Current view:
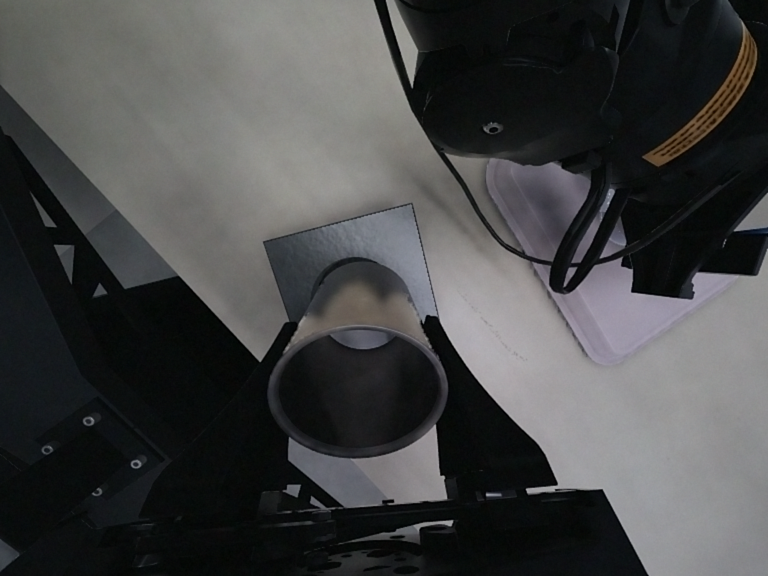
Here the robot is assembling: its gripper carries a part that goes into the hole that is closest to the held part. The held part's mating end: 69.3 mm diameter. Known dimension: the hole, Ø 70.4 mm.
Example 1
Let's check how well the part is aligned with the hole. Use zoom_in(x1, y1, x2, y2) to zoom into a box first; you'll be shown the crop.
zoom_in(250, 200, 480, 430)
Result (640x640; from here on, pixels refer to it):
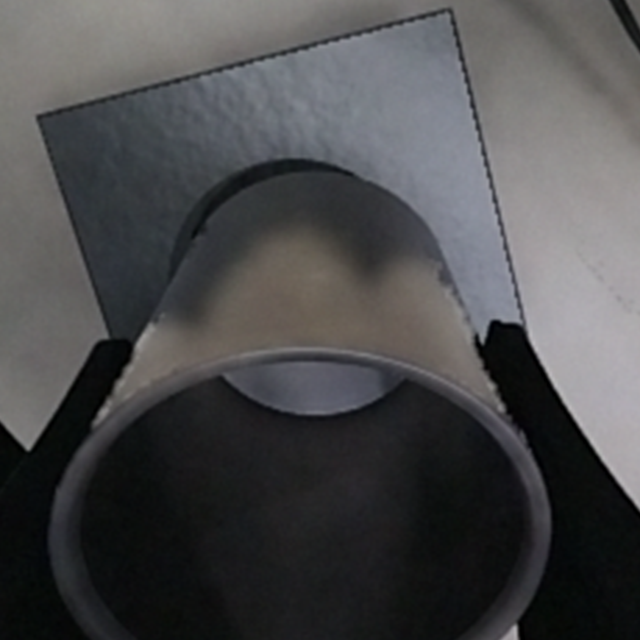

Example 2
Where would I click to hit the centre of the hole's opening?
(295, 284)

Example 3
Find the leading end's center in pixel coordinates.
(317, 300)

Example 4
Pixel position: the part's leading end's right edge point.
(449, 298)

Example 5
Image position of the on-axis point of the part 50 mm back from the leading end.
(312, 425)

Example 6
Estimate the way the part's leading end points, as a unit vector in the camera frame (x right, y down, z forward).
[-0.06, -0.38, 0.92]

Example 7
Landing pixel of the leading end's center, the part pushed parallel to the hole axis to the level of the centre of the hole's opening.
(318, 289)

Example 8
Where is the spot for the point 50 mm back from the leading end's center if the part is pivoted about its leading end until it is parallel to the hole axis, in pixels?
(310, 361)

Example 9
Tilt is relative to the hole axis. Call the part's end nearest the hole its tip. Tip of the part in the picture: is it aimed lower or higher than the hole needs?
higher

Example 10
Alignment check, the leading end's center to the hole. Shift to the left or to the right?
Left

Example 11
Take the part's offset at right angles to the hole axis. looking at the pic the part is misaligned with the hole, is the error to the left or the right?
to the right

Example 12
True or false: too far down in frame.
True

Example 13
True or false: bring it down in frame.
False

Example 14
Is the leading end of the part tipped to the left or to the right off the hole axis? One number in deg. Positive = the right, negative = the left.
0
